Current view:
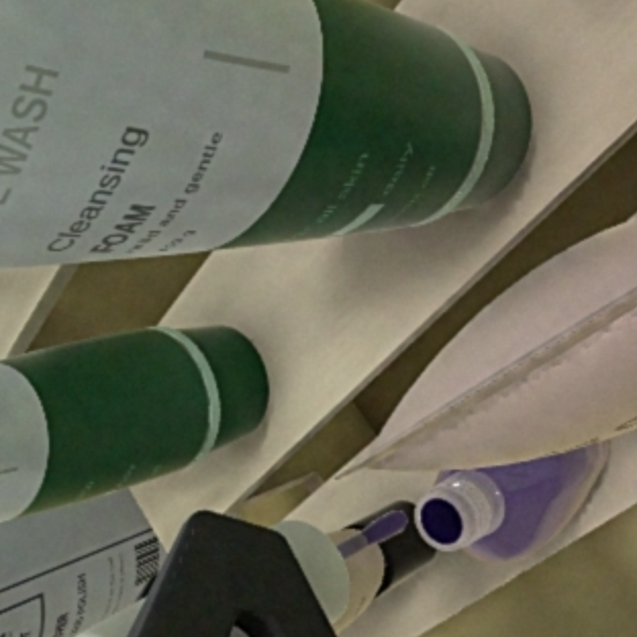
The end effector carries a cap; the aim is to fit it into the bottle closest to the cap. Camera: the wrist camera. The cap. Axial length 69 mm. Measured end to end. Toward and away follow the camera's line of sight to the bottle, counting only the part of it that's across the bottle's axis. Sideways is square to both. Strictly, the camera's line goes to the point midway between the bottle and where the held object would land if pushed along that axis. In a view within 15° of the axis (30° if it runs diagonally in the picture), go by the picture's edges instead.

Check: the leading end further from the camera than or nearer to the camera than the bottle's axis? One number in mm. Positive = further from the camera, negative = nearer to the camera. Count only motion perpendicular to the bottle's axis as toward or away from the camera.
-2.8
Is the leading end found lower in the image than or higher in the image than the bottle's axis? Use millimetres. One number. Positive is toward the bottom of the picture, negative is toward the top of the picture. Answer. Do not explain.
-4.1
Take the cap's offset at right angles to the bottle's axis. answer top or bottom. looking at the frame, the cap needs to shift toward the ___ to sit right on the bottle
bottom
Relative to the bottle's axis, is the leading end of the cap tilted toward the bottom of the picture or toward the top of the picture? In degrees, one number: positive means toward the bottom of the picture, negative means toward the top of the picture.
-0.4
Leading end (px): (400, 518)
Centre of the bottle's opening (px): (440, 521)
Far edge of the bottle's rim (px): (424, 530)
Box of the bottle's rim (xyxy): [420, 498, 462, 544]
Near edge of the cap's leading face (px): (408, 514)
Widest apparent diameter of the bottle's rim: 49 px
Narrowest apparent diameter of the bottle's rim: 38 px
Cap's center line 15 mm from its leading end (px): (352, 546)
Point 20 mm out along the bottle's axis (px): (382, 555)
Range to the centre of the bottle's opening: 17.3 cm
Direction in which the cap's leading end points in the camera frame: [0.65, -0.19, 0.73]
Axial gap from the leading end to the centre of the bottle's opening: 13.8 mm
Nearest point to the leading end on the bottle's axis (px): (401, 544)
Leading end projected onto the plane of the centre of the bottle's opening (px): (439, 497)
